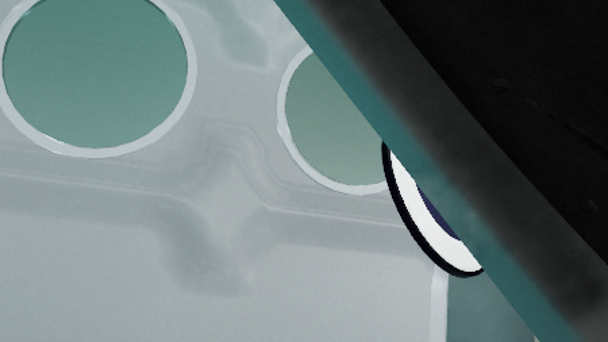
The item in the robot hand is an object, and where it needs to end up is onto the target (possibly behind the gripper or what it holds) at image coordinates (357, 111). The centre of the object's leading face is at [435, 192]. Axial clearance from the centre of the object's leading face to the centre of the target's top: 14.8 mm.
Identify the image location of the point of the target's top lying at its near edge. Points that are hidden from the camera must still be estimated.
[280, 133]
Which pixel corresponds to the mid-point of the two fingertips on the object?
[488, 148]
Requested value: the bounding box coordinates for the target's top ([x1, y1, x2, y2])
[277, 33, 430, 193]
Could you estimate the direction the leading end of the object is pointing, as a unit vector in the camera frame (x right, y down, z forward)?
[-0.71, 0.47, 0.52]
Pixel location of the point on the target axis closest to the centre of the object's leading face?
[379, 98]
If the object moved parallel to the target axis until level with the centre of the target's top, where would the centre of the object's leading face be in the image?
[408, 196]
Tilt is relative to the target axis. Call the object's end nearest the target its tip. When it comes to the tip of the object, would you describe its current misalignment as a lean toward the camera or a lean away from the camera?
Toward
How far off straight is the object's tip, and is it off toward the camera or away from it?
34°, toward the camera
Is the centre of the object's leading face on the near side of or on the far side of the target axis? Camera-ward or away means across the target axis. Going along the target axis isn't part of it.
Far side
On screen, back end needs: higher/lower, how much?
Lower, 9°
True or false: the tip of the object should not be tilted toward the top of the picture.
False
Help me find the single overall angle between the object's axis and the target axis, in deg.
35
